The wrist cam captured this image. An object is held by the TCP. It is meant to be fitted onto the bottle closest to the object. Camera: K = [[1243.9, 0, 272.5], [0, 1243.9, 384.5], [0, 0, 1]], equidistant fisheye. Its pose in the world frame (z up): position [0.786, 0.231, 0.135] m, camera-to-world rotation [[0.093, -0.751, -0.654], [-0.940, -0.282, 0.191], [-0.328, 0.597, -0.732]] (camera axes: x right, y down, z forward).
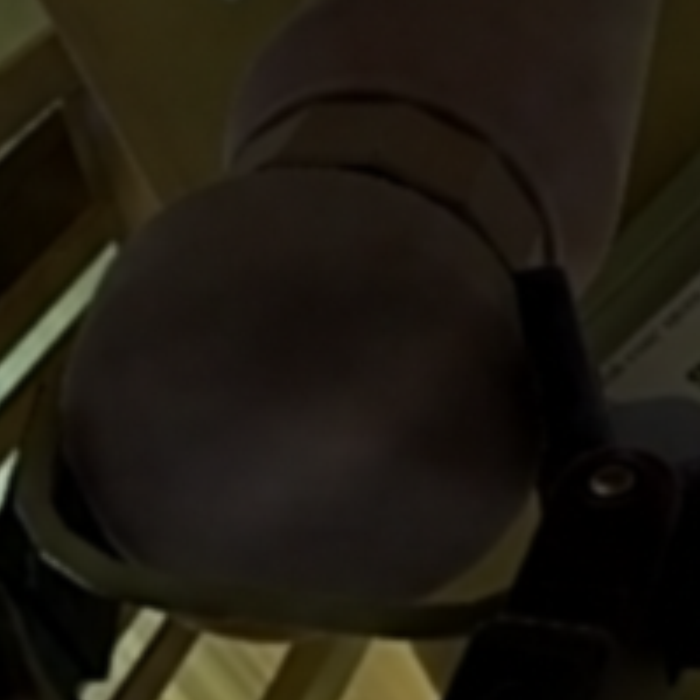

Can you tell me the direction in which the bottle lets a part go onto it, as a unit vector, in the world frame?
[0.00, 0.00, -1.00]
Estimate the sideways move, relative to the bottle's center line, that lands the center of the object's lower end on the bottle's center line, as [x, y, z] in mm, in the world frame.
[-4.5, -0.5, 0.0]
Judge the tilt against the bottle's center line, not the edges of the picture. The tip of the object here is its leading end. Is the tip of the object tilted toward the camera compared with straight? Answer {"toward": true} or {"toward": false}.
{"toward": false}
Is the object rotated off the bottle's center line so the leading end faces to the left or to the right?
left
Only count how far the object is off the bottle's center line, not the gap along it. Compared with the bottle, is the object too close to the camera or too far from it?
Too close
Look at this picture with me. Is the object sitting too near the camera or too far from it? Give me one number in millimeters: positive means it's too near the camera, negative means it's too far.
+4.3 mm
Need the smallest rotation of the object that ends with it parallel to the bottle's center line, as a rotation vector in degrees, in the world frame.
[-15, -6, 0]
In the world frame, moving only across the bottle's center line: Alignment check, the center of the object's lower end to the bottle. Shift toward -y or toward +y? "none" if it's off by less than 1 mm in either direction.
none
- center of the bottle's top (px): [349, 313]
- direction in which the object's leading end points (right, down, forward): [0.06, -0.57, 0.82]
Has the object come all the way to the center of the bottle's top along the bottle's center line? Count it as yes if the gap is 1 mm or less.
no
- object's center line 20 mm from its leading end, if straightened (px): [255, 470]
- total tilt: 16 degrees
